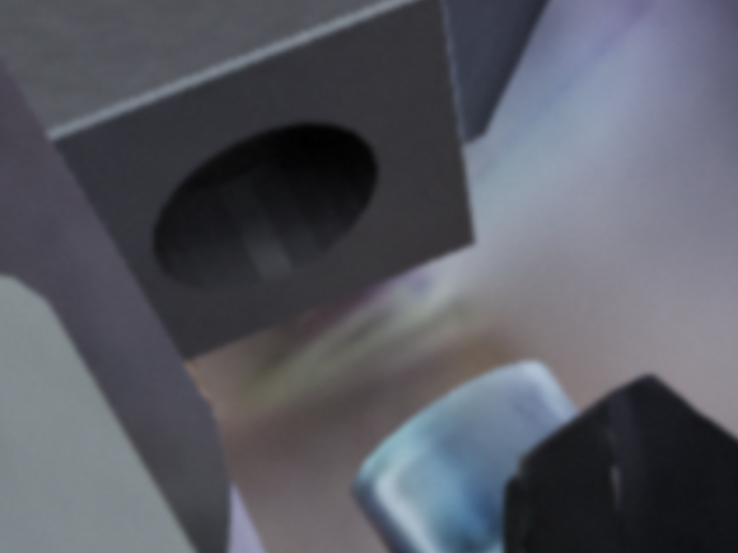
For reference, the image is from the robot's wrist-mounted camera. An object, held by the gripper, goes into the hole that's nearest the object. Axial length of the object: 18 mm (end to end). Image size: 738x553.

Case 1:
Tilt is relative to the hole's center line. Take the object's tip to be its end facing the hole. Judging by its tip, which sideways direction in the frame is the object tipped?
Left
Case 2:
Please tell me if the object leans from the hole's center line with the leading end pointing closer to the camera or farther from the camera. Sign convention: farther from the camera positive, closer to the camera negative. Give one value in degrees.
-12
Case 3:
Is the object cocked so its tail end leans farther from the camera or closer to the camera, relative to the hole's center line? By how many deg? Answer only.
12° farther
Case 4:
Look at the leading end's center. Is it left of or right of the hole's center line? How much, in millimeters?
4.8 mm right
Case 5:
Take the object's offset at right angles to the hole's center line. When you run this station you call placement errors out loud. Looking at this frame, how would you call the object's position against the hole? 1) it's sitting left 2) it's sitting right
2
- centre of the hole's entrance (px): (266, 209)
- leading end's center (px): (448, 433)
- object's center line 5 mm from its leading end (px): (485, 486)
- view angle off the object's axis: 73°
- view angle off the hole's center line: 54°
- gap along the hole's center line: 25.7 mm
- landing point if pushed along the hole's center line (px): (319, 181)
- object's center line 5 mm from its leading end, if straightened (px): (475, 486)
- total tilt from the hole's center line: 14°
